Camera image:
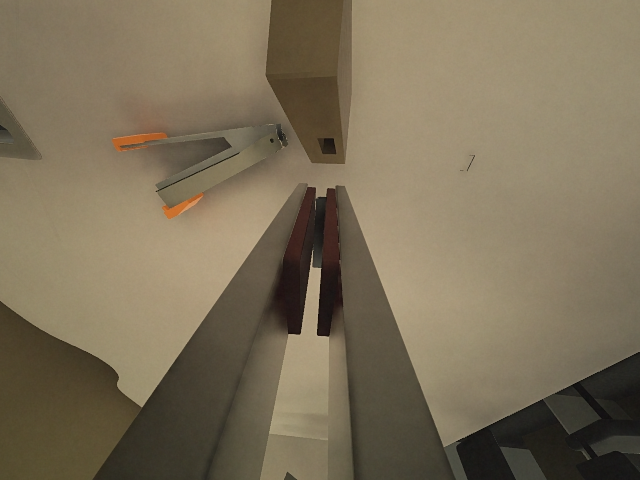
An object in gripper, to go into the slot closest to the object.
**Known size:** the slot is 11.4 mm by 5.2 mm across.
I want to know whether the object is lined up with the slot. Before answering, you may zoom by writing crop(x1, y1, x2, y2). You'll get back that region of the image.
crop(230, 70, 440, 280)
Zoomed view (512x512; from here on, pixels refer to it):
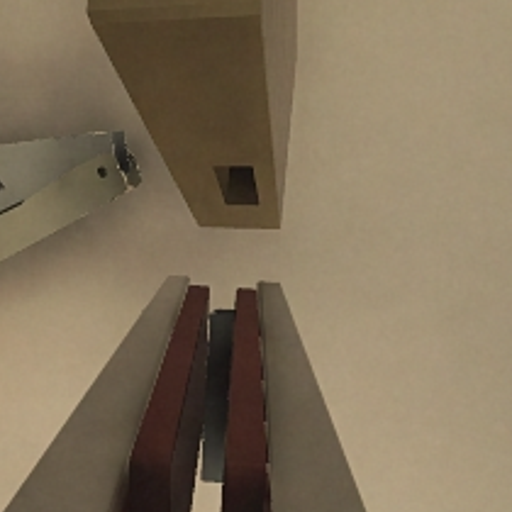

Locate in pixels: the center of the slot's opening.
(238, 187)

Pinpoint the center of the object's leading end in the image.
(225, 311)

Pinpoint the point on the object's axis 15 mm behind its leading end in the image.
(218, 406)

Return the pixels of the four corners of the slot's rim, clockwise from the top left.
(212, 166), (252, 166), (259, 205), (226, 205)

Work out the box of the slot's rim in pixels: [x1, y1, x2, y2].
[212, 166, 259, 205]

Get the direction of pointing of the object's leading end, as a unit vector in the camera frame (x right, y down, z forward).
[0.06, -0.95, -0.29]

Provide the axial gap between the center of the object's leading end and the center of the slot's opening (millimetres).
16.6

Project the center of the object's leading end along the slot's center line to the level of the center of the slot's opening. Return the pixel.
(235, 200)

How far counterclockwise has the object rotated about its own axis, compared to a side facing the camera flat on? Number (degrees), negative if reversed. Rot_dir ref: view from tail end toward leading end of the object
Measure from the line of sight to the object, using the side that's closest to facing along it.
1

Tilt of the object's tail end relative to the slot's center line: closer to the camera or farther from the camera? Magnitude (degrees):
16° farther

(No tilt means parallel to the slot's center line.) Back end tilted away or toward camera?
away

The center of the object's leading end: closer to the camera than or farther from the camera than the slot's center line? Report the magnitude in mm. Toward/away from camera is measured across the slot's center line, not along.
4.2 mm farther

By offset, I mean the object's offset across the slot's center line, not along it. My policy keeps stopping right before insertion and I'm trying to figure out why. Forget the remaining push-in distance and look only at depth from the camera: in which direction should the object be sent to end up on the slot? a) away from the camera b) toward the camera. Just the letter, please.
b
